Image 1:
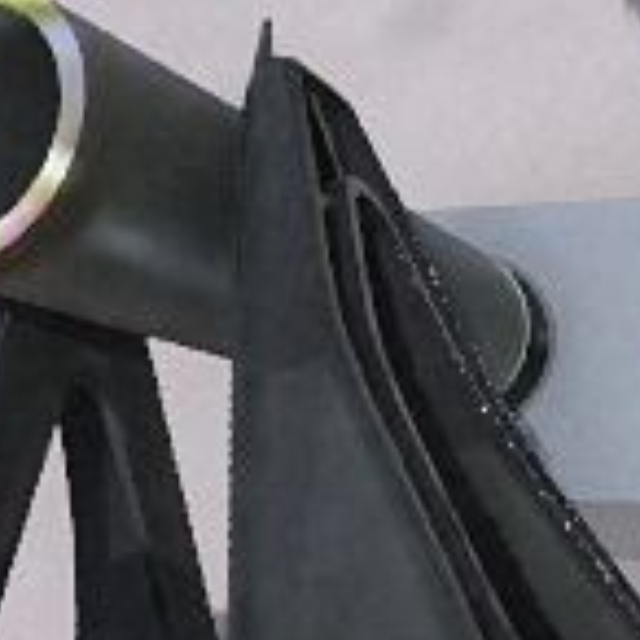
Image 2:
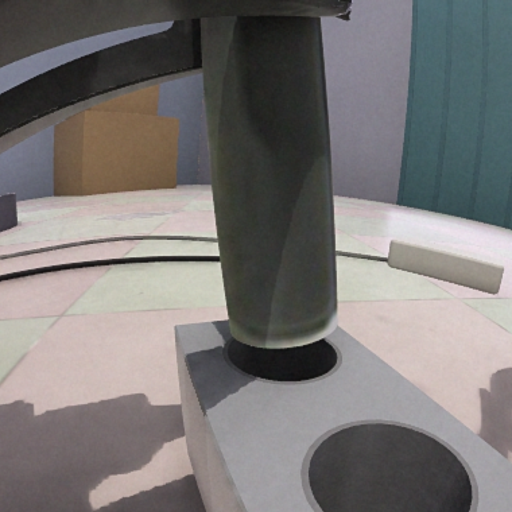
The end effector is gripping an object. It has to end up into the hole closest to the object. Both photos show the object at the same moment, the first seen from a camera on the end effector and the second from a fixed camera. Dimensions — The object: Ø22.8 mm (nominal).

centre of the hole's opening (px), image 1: [462, 344]
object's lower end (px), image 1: [447, 331]
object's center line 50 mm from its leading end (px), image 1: [267, 254]
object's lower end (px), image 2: [283, 324]
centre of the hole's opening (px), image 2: [282, 351]
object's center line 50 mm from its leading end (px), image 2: [264, 79]
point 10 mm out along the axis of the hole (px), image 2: [285, 309]
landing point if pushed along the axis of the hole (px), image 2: [282, 351]
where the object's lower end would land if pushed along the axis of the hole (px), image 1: [461, 345]
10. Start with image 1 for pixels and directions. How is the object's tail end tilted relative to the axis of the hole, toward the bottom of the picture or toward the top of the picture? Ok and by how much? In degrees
down, 7°
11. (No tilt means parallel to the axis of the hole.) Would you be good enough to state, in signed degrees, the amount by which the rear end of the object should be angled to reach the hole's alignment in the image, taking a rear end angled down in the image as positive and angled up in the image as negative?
-7°
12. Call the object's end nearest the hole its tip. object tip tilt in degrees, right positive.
4
